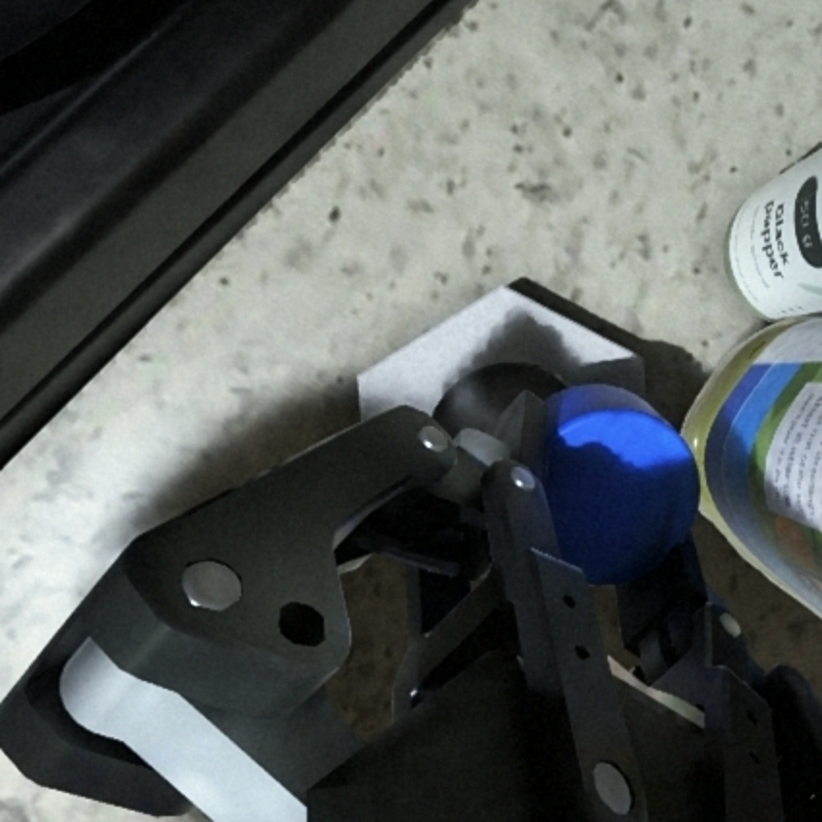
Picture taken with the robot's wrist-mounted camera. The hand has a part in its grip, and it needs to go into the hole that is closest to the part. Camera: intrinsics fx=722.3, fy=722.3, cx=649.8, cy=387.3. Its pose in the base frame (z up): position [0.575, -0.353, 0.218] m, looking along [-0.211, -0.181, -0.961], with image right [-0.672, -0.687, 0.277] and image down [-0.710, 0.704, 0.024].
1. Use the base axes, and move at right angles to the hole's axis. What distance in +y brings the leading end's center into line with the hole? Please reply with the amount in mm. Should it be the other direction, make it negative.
10.6
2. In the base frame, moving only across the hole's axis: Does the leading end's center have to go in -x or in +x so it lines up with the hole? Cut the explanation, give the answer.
+x
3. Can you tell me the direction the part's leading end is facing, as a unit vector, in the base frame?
[0.15, -0.15, -0.98]
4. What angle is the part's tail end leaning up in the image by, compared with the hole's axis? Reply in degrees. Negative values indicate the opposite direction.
-12
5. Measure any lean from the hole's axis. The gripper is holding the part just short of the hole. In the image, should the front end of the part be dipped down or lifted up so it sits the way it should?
down
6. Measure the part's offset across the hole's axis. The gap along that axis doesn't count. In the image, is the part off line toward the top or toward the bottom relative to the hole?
Toward the bottom
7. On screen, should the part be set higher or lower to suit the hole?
higher
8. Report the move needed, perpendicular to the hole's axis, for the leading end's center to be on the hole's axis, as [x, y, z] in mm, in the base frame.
[14.1, 10.6, 0.0]
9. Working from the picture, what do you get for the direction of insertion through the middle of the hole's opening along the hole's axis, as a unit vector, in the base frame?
[0.00, 0.00, -1.00]
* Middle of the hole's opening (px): (514, 447)
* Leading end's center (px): (590, 463)
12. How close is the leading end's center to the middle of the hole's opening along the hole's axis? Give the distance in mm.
Can't tell exactly from nearly end-on: about 13 to 34 mm. A look from the side would settle it.
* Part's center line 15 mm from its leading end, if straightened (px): (603, 471)
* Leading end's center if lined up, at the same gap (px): (521, 454)
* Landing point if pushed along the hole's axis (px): (577, 454)
